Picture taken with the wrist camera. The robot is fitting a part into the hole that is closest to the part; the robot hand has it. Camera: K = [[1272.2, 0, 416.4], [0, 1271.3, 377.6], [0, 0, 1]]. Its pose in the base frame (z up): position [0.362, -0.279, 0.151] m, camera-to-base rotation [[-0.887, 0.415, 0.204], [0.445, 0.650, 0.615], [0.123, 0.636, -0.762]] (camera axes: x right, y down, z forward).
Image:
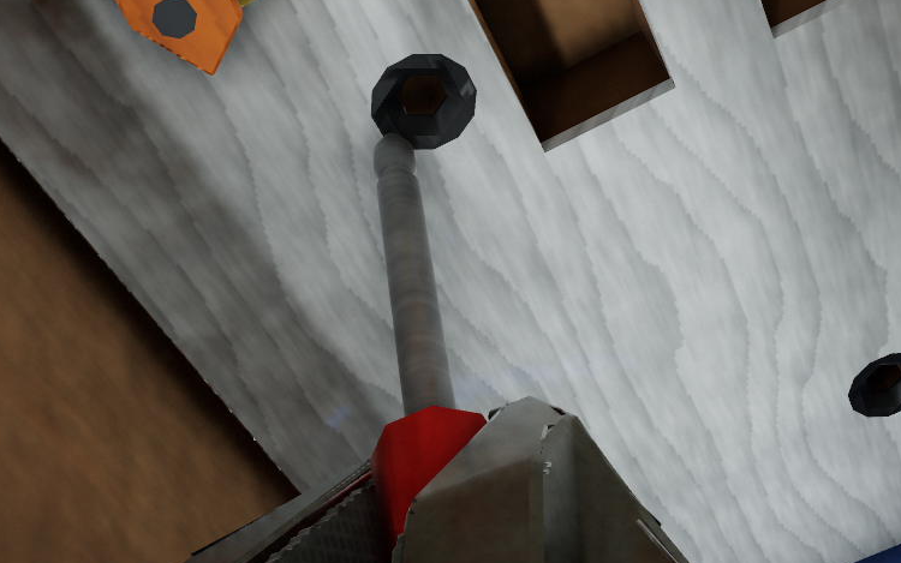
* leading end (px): (390, 138)
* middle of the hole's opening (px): (424, 102)
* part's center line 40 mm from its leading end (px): (435, 445)
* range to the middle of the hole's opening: 12.4 cm
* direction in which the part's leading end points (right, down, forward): [-0.10, -0.70, 0.71]
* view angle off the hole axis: 29°
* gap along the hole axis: 0.8 mm
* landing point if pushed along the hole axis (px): (390, 134)
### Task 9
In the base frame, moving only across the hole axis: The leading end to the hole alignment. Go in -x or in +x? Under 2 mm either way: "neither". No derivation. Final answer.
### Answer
-x
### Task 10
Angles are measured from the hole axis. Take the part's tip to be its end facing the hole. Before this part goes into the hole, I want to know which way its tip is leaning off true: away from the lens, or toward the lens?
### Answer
Toward the lens
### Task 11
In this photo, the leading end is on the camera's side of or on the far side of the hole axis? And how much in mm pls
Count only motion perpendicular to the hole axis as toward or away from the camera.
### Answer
far side, 2.4 mm
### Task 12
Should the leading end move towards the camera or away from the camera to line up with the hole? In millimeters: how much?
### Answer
towards, 2.4 mm
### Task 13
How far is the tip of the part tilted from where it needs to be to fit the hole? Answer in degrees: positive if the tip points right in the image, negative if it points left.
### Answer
+2°
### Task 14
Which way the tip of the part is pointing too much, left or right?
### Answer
It points too much to the right.
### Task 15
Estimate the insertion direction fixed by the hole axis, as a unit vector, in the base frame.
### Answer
[0.00, 0.00, -1.00]
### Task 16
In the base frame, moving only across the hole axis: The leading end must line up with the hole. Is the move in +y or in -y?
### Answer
-y
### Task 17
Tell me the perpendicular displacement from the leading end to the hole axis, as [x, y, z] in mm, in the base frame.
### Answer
[-4.4, -1.4, 0.0]
